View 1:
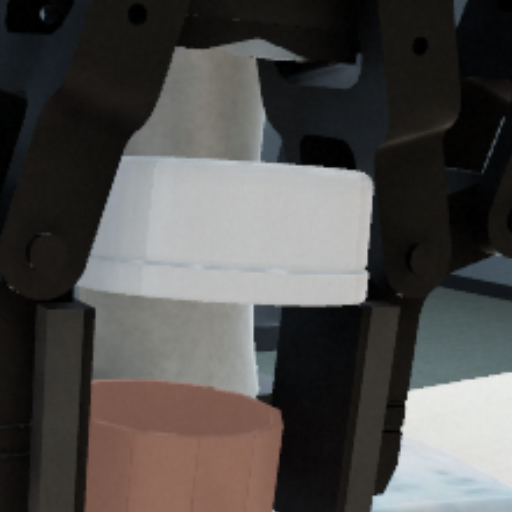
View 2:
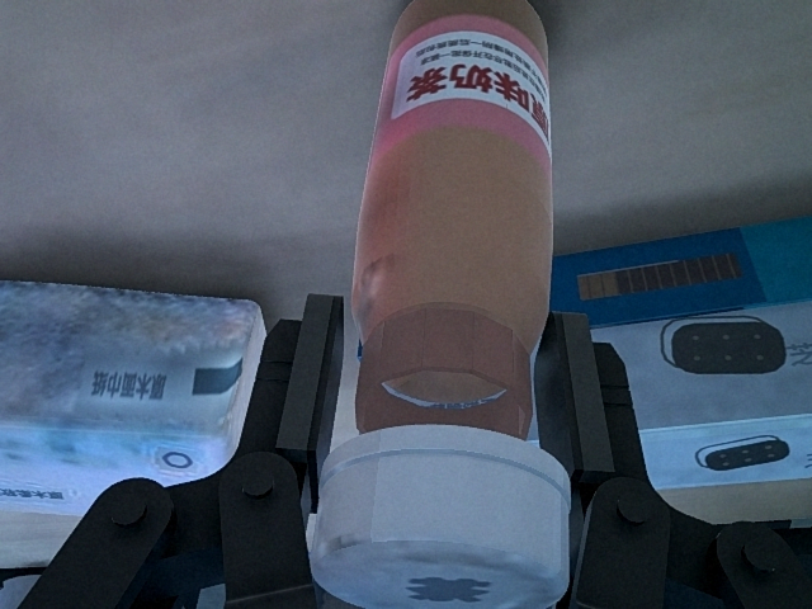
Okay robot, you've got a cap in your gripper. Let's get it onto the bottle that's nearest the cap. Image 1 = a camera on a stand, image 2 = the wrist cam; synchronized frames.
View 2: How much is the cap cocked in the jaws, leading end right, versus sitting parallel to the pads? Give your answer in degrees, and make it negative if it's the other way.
1
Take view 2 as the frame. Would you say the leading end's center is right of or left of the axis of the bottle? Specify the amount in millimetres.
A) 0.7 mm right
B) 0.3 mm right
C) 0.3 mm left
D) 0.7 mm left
A
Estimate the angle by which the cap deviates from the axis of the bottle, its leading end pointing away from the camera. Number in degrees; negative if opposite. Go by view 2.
-5
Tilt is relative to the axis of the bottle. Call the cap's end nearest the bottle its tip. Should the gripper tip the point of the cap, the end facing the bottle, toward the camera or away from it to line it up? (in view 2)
Away from it
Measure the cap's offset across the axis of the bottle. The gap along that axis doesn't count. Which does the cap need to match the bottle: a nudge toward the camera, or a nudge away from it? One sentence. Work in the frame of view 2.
It needs a nudge away from the camera.
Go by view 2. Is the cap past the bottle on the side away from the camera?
No
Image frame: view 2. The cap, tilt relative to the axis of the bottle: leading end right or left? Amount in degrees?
right, 1 deg
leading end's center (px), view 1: (219, 291)
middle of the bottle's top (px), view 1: (170, 404)
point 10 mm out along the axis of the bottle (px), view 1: (175, 340)
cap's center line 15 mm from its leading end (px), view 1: (225, 182)
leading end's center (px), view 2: (444, 482)
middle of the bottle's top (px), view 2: (442, 422)
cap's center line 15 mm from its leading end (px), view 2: (440, 574)
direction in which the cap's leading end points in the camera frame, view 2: [0.08, -0.79, 0.60]
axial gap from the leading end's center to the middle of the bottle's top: 19.5 mm
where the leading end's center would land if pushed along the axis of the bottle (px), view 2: (446, 387)
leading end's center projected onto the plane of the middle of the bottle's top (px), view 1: (206, 425)
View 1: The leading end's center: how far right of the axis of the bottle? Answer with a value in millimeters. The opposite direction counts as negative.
5.6
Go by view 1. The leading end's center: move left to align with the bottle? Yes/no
yes
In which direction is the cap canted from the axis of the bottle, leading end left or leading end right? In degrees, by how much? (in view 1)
right, 2 deg
